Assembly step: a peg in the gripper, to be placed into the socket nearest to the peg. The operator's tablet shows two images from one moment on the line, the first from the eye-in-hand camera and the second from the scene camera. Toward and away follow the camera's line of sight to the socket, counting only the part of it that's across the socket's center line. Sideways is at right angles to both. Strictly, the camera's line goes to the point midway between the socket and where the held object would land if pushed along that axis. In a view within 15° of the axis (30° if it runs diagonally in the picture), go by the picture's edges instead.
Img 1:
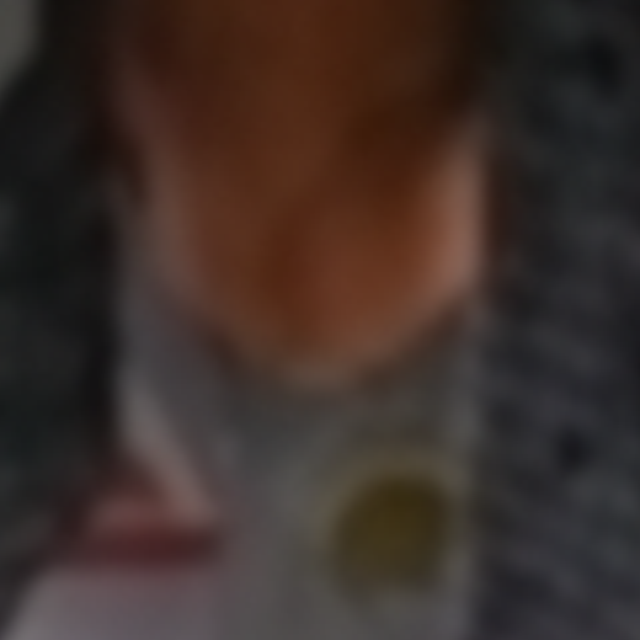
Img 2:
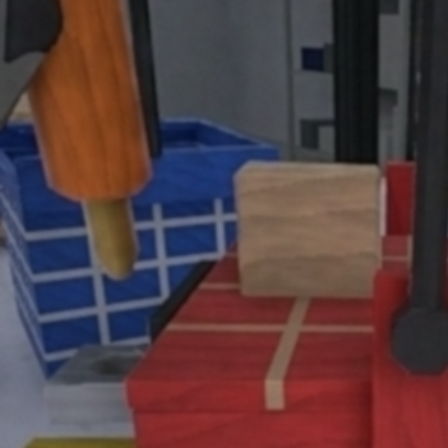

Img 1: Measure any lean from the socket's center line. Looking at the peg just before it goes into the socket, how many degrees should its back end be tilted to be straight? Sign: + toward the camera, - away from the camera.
-4.6°
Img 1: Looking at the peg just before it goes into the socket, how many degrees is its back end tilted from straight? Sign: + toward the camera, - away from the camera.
+4.6°
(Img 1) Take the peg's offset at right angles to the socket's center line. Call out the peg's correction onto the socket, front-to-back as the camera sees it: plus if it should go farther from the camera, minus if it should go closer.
-1.6 mm
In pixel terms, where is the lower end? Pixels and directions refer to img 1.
(324, 353)
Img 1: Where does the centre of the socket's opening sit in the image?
(382, 503)
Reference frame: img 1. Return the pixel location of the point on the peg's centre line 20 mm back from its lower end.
(317, 175)
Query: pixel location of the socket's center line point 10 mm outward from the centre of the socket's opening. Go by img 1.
(348, 430)
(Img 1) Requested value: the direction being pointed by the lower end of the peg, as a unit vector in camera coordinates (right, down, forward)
[-0.02, 0.48, 0.88]
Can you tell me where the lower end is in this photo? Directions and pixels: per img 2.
(121, 275)
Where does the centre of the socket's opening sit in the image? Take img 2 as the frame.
(120, 363)
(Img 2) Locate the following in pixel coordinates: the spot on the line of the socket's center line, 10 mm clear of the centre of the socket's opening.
(113, 307)
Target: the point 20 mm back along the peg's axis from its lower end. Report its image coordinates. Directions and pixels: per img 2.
(96, 155)
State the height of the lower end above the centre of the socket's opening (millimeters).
15.4
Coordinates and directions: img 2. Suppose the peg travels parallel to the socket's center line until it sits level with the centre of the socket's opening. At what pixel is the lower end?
(131, 362)
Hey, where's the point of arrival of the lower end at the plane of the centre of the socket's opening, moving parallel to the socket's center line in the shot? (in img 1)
(377, 470)
